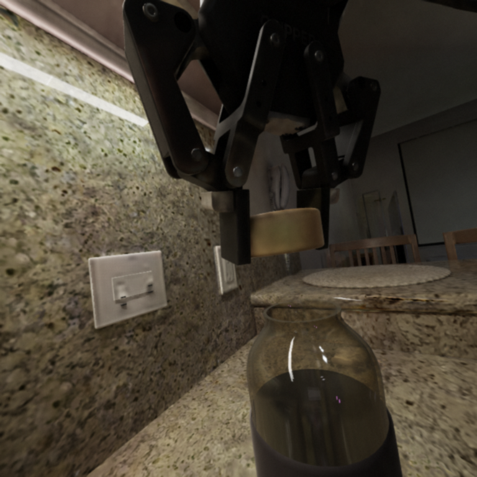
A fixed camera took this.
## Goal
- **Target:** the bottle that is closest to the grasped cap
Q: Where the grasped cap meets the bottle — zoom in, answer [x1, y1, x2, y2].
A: [230, 180, 390, 340]
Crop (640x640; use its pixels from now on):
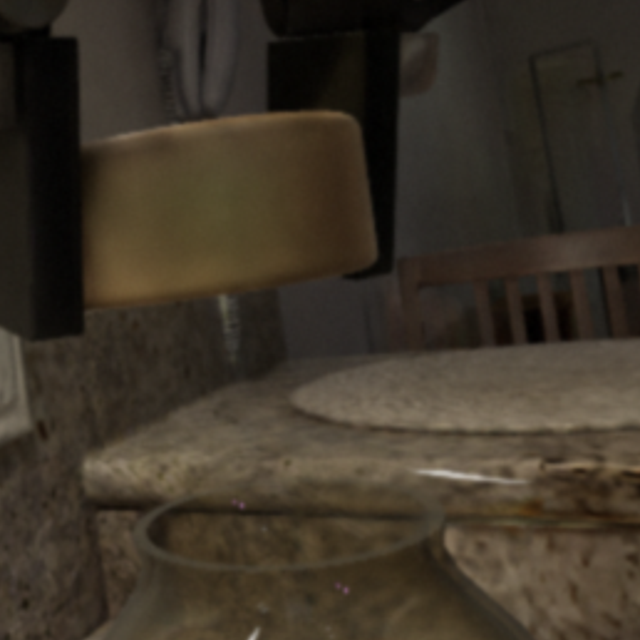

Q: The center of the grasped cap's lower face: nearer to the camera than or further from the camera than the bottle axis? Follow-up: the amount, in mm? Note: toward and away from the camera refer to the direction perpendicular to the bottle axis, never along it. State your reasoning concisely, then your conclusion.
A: Bottom at [197, 288], bottle at [281, 516]
Gap along the axis ≈ 31.8 mm
Pushed straight on, it lands at [230, 509]
Its miss has a component of 11.0 px further from the camera
Scale that way ≈ 2.08 px/mm
Offset = 11.0 / 2.08 = 5.3 mm
Answer: further, 5.3 mm

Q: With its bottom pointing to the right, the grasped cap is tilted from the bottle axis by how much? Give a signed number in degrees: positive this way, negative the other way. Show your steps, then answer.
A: Bottom at [197, 288]
20 mm back along its center line: [178, 152]
If it were straight, that would be at [177, 153]
The difference has a component of 1.2 px to the right
At about 6.92 px/mm, that's 1.2 / 6.92 = 0.2 mm
Its rear end leans asin(0.2 / 20) = 1° that way, so its bottom points to the left
Answer: -1

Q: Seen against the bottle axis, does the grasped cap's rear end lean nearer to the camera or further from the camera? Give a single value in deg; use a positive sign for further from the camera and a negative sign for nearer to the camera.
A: -1

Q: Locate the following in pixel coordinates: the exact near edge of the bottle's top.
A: [295, 570]

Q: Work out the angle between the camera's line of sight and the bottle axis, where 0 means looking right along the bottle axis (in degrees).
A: 74 degrees

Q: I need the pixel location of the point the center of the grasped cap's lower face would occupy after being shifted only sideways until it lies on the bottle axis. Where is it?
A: [246, 283]
